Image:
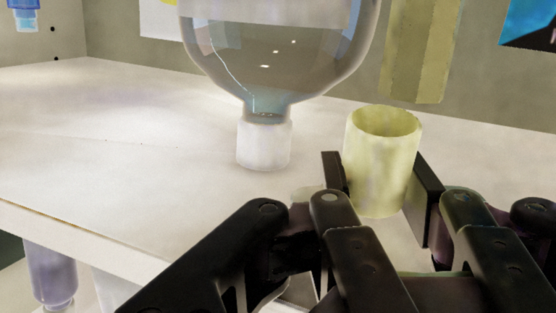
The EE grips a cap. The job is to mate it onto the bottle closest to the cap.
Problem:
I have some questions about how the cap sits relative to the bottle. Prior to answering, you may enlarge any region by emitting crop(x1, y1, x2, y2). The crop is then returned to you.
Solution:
crop(290, 40, 500, 250)
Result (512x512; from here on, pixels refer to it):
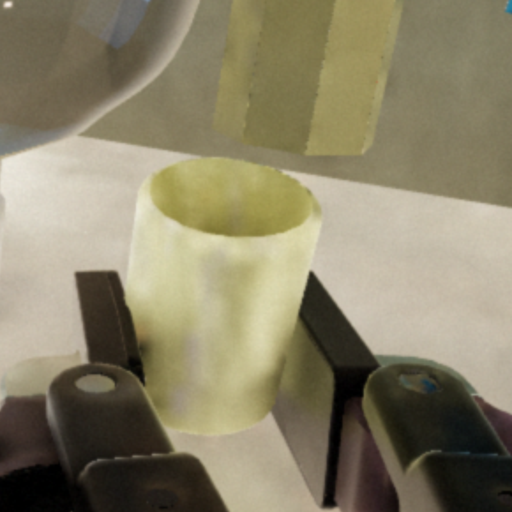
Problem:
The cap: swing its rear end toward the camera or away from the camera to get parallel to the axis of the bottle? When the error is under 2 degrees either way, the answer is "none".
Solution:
Toward
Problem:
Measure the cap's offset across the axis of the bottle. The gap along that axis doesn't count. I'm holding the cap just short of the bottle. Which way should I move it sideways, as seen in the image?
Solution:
Right.
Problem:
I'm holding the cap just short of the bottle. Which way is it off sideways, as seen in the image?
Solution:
Left.
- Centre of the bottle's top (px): (291, 136)
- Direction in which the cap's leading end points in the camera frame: [-0.01, -0.82, -0.57]
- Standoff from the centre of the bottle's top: 9.0 mm
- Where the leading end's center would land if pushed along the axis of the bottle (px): (240, 130)
